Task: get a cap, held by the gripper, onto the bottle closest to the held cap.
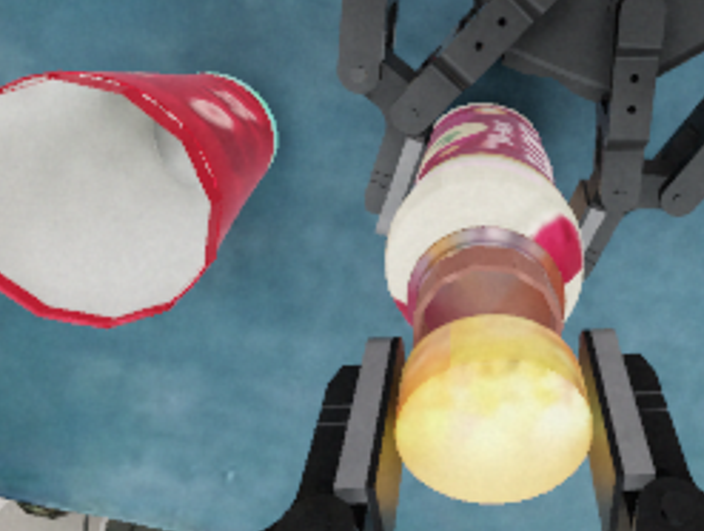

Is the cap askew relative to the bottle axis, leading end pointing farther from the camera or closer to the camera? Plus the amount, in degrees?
Closer, 8°
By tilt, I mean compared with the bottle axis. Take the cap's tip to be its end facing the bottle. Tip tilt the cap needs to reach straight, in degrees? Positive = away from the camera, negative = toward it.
+8°
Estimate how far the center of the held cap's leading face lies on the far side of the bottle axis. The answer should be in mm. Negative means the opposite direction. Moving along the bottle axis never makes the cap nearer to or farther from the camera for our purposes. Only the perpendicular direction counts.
9.4
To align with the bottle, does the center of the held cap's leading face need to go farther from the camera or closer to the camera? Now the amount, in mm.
Closer, 9.4 mm
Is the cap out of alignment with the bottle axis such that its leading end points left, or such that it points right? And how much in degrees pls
Right, 1°
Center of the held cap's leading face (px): (491, 383)
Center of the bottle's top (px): (488, 334)
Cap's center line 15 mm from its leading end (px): (492, 435)
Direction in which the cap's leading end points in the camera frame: [-0.05, -0.43, 0.90]
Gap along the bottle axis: 4.4 mm
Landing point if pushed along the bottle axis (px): (490, 372)
